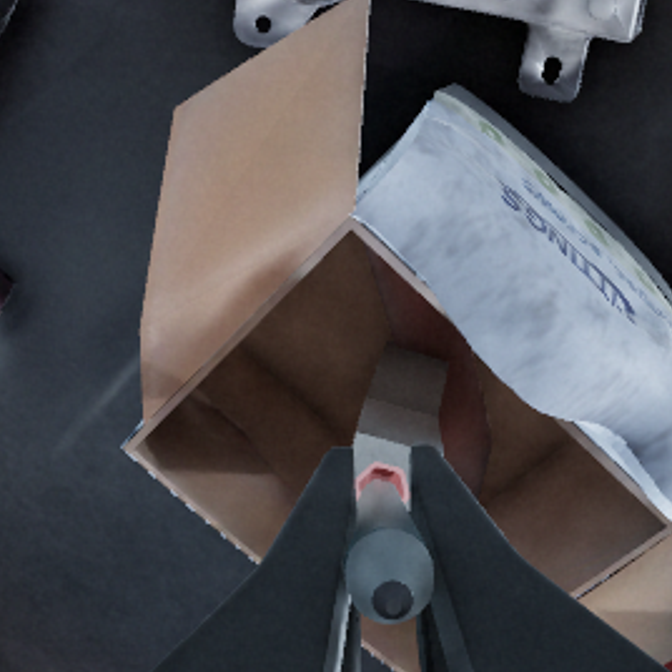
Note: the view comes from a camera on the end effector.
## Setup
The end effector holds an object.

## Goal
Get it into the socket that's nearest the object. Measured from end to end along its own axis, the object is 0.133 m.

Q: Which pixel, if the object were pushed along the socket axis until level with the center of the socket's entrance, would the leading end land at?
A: (381, 480)

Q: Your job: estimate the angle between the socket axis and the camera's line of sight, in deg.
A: 16

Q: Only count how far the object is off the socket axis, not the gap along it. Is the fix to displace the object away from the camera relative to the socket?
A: Yes

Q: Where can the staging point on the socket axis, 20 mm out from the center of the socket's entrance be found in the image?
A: (378, 514)

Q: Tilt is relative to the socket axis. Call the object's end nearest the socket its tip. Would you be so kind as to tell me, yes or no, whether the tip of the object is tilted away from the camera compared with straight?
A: Yes

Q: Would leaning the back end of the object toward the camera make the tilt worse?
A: Yes

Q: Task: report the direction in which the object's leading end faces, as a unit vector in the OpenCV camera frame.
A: [0.03, 0.22, 0.98]

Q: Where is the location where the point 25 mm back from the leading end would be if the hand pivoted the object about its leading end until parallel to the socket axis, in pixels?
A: (375, 533)

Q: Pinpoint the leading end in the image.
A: (379, 497)
